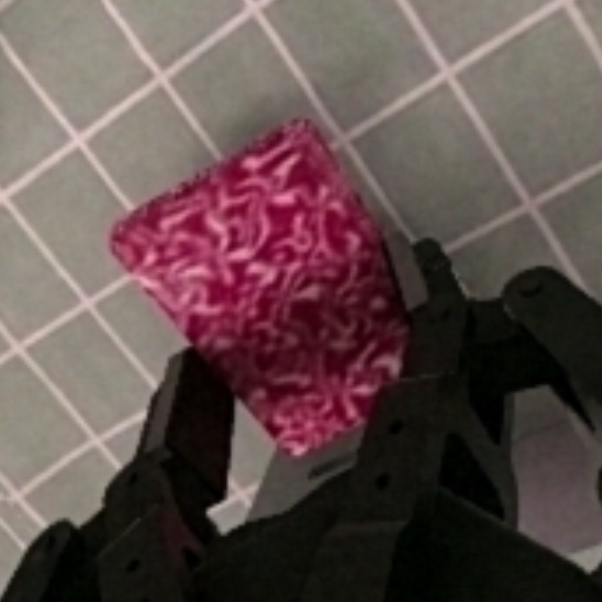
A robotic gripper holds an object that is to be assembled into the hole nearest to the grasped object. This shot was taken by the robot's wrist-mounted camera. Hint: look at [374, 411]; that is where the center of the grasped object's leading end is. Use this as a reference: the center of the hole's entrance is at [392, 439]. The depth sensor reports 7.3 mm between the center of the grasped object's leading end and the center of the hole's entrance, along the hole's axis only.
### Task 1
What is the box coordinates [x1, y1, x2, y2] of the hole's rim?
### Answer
[307, 394, 483, 481]
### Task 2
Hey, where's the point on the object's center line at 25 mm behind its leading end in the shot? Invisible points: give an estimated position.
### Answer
[332, 354]
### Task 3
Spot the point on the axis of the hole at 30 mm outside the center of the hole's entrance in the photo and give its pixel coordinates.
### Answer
[336, 359]
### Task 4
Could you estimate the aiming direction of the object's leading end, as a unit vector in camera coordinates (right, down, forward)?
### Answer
[0.48, 0.79, 0.38]
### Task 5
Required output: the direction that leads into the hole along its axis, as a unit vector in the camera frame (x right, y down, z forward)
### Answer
[0.53, 0.83, 0.18]
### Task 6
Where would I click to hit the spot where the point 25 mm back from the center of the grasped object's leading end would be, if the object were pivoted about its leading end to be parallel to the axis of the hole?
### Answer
[328, 346]
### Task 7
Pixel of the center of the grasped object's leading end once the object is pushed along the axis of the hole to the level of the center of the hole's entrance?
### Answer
[387, 430]
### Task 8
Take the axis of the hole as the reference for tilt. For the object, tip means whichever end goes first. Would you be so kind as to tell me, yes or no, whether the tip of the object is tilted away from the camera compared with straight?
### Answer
Yes
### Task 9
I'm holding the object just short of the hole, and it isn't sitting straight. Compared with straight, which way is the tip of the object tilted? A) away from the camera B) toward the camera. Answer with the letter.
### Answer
A
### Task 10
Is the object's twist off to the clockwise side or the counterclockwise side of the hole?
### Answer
counterclockwise
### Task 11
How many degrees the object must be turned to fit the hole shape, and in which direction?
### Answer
12° clockwise
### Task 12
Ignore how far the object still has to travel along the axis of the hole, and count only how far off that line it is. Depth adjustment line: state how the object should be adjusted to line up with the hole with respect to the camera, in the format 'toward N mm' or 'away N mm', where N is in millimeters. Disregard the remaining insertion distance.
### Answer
toward 5.8 mm
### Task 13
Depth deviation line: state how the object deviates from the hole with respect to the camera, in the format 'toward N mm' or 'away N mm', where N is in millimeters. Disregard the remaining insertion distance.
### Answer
away 5.8 mm
